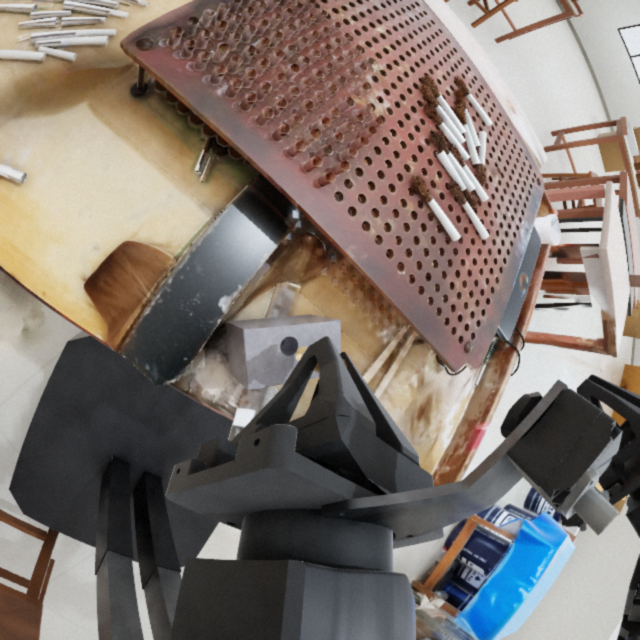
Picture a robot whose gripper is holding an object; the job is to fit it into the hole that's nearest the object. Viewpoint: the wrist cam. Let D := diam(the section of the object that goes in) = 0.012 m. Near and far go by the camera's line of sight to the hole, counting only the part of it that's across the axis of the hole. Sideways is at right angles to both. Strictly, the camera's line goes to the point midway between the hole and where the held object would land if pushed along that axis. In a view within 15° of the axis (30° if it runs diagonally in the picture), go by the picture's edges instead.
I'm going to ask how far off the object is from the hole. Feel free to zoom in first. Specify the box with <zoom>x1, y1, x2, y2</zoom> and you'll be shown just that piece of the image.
<zoom>250, 300, 350, 400</zoom>
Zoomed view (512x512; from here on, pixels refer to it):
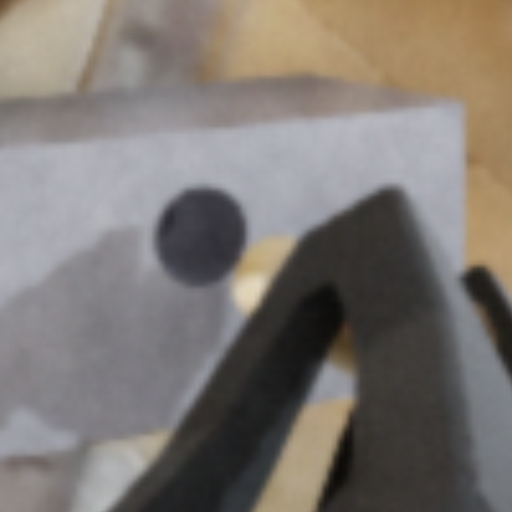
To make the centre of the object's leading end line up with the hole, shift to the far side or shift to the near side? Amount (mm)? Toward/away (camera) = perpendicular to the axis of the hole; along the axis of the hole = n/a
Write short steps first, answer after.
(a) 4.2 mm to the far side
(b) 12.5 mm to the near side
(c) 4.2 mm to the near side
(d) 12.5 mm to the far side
Leading end at (272, 281), hole at (201, 237)
Gap along the axis ≈ 13.7 mm
Pushed straight in, it lands at (223, 260)
Its miss has a component of 29.4 px to the far side
Scale that way ≈ 7.01 px/mm
Offset = 29.4 / 7.01 = 4.2 mm
=> c
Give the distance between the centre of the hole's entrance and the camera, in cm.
21.2 cm
